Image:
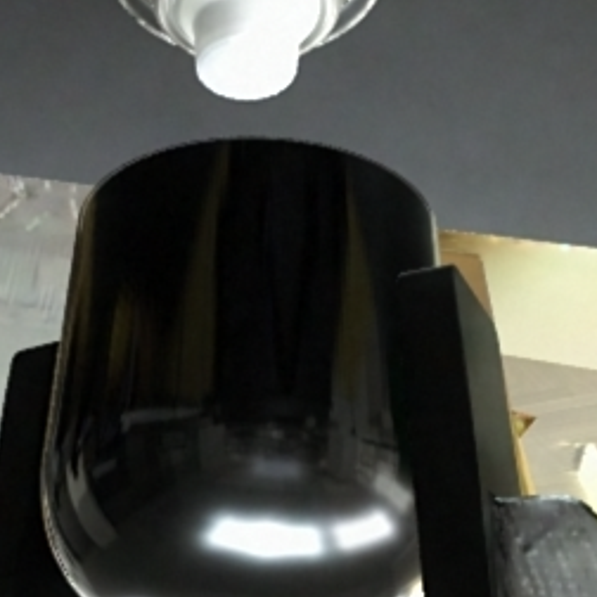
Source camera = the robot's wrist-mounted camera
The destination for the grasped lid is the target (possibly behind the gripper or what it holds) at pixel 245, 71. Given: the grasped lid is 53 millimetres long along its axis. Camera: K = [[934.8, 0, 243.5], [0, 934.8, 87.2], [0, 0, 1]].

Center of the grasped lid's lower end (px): (256, 240)
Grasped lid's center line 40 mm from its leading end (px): (250, 528)
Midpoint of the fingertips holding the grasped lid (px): (244, 314)
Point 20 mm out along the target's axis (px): (244, 175)
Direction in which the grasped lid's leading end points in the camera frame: [0.03, -0.77, 0.63]
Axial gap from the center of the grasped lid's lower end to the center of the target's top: 28.4 mm
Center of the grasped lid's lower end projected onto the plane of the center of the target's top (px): (256, 88)

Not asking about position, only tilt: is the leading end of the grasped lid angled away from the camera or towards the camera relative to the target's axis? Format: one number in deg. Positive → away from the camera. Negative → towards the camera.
1.3

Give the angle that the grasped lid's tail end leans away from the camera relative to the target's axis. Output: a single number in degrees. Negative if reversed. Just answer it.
-1.3

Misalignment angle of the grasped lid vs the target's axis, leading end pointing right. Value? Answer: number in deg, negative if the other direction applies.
1.1

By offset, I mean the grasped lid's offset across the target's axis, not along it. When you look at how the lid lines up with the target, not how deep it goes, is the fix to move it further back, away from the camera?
No

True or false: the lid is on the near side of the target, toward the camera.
False
